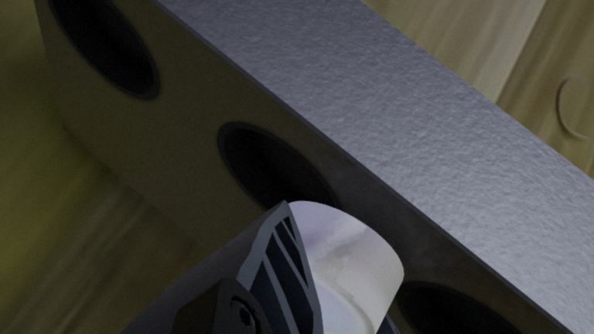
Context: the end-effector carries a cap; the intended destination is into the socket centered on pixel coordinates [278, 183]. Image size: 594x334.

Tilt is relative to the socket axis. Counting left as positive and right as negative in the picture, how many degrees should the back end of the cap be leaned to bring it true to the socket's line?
7°

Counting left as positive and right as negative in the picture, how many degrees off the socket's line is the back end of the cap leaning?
-7°

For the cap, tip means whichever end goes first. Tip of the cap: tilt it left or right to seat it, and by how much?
Right by 7°

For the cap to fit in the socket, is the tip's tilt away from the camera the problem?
Yes

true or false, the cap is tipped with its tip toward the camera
false

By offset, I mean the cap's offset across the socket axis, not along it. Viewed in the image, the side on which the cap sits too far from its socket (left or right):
Right

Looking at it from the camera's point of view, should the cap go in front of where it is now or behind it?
behind
